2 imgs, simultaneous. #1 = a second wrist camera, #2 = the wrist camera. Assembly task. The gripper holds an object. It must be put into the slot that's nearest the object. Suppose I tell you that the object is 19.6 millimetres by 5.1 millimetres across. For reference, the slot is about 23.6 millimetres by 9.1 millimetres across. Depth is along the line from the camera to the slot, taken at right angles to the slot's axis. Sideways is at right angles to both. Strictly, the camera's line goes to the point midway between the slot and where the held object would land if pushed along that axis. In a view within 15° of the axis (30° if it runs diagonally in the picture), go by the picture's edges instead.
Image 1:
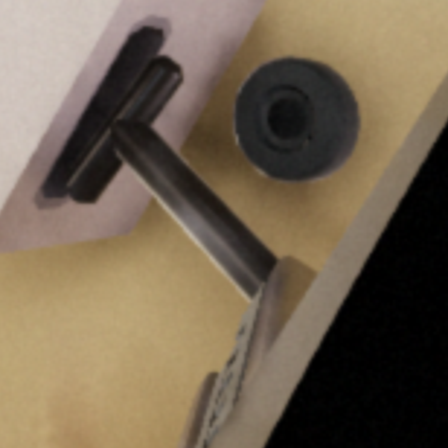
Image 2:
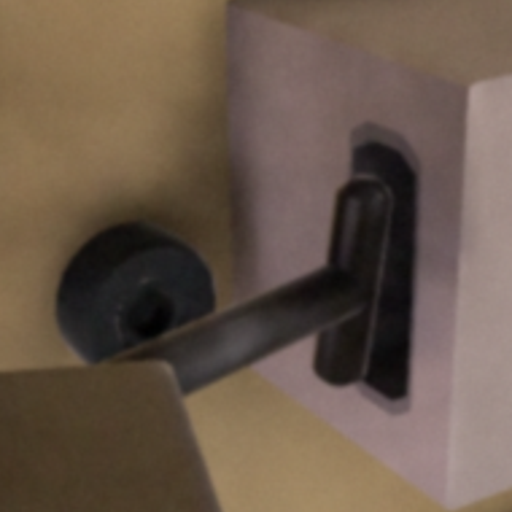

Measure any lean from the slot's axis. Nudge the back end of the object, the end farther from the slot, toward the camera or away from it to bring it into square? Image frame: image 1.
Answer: Away from it
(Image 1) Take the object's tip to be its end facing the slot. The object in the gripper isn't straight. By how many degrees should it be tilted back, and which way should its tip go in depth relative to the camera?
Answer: 14°, tip toward the camera
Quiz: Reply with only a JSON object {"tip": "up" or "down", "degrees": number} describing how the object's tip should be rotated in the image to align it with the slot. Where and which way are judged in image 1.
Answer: {"tip": "down", "degrees": 6}
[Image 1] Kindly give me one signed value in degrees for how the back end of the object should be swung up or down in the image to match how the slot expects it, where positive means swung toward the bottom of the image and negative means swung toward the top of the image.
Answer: -6°
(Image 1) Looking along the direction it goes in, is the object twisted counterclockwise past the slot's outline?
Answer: No.
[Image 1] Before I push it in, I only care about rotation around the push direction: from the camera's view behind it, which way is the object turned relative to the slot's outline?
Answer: Clockwise
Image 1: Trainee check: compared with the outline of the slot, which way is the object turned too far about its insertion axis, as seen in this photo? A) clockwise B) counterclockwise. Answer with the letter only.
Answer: A
